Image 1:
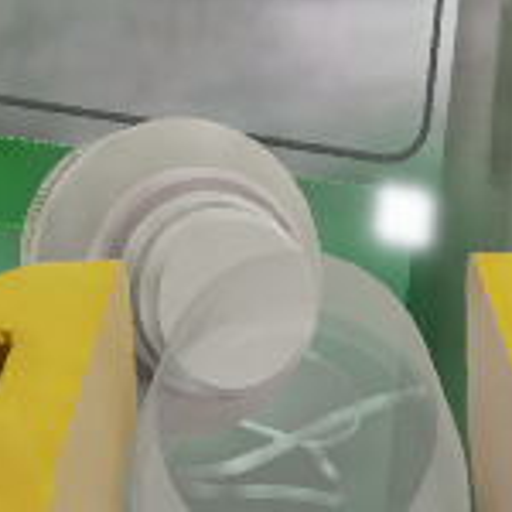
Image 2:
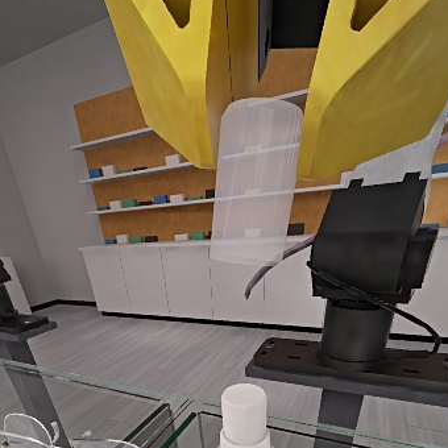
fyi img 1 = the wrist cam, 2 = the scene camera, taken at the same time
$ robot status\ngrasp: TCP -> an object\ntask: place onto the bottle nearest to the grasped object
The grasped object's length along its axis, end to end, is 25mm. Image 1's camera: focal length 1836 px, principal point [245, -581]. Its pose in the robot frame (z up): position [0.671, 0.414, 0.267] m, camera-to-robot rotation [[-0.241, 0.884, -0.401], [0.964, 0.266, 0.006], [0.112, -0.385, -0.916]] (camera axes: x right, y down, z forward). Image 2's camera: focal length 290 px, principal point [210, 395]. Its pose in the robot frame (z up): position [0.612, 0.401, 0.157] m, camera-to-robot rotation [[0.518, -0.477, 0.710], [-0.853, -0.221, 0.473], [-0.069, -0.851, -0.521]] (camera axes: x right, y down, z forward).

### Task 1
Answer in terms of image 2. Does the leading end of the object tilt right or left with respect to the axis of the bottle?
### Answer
Left
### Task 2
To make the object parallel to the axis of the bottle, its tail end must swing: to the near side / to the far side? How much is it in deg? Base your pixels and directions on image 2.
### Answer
Near side, 1.8°
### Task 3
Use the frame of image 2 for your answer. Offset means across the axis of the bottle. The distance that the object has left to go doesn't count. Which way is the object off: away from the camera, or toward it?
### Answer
away
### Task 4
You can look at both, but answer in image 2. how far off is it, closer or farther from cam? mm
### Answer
farther, 3.6 mm
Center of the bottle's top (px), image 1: [233, 302]
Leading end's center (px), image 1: [296, 405]
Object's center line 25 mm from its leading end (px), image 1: [295, 502]
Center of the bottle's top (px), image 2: [243, 393]
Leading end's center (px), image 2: [245, 260]
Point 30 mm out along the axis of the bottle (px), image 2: [242, 279]
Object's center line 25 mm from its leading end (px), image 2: [264, 113]
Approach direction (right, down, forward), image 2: [0.07, 0.85, 0.52]
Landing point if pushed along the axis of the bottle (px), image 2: [246, 386]
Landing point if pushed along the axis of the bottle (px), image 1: [235, 357]
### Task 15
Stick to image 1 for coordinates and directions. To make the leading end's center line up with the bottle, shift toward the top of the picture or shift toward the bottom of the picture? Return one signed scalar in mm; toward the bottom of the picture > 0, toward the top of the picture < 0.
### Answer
-3.7
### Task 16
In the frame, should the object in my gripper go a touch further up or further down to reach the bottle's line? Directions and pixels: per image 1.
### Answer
up
